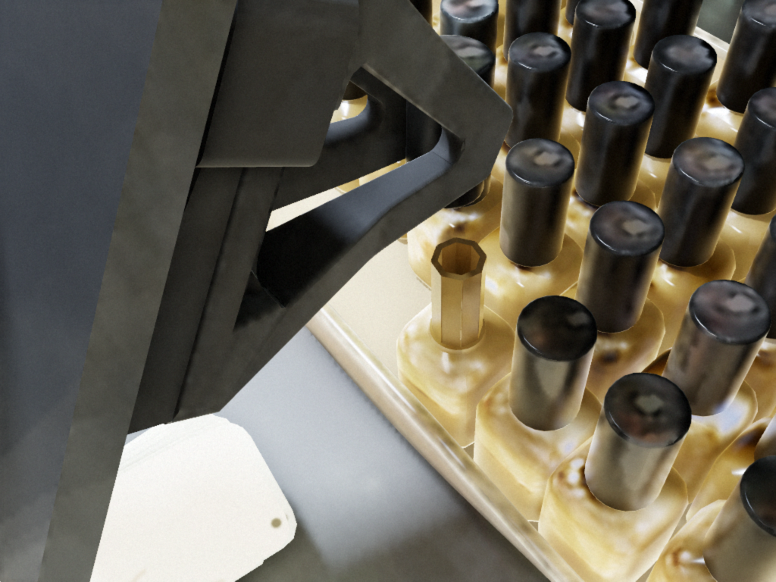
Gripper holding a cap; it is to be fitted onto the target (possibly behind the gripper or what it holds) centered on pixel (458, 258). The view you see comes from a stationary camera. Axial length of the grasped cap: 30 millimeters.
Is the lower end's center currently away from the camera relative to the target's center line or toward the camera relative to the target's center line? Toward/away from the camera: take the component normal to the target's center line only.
away

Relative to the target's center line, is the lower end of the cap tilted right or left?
left

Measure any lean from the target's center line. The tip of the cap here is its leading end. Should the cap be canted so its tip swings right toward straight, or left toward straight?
Right

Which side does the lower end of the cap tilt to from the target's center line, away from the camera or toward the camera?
toward

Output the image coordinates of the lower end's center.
(444, 186)

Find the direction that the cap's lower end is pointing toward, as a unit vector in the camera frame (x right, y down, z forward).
[0.00, 0.72, 0.70]

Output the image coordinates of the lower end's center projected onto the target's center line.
(459, 206)

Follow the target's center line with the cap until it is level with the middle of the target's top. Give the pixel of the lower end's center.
(444, 238)
